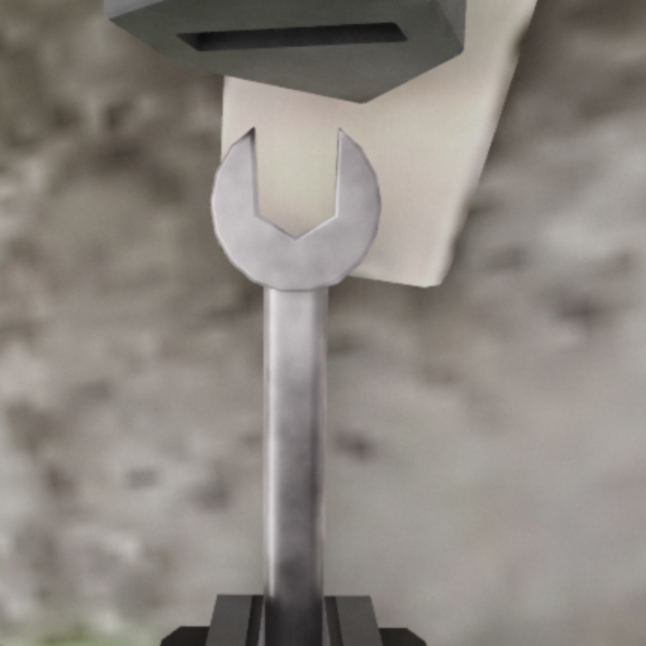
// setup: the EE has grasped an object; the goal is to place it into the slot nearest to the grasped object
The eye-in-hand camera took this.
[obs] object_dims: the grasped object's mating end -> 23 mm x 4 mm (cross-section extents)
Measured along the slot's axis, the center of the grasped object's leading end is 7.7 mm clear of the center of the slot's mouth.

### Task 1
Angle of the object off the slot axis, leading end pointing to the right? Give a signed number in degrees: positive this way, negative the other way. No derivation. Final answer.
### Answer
-1

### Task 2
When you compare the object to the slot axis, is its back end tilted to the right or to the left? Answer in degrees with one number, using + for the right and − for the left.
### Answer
+1

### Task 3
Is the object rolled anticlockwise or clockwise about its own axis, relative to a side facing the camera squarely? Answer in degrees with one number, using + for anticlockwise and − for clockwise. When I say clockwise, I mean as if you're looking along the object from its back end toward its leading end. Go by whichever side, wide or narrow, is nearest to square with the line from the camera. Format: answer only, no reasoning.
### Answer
+1

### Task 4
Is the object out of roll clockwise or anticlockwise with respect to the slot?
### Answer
clockwise

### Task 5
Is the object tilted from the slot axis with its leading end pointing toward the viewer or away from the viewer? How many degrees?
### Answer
toward, 2 degrees

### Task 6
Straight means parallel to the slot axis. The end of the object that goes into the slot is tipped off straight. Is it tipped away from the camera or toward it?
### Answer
toward

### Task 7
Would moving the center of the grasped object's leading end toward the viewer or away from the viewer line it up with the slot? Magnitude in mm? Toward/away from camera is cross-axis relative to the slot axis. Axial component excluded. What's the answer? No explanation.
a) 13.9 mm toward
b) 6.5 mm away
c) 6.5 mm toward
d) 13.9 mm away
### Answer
a

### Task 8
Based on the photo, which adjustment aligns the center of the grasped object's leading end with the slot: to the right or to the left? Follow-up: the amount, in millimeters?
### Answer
left, 0.9 mm

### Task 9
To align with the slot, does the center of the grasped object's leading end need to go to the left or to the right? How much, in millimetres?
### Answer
left, 0.9 mm
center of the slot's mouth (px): (291, 37)
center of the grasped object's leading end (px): (296, 128)
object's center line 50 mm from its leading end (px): (294, 498)
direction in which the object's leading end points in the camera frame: [0.01, -0.98, -0.21]
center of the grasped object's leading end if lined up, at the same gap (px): (289, 105)
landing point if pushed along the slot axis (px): (298, 67)
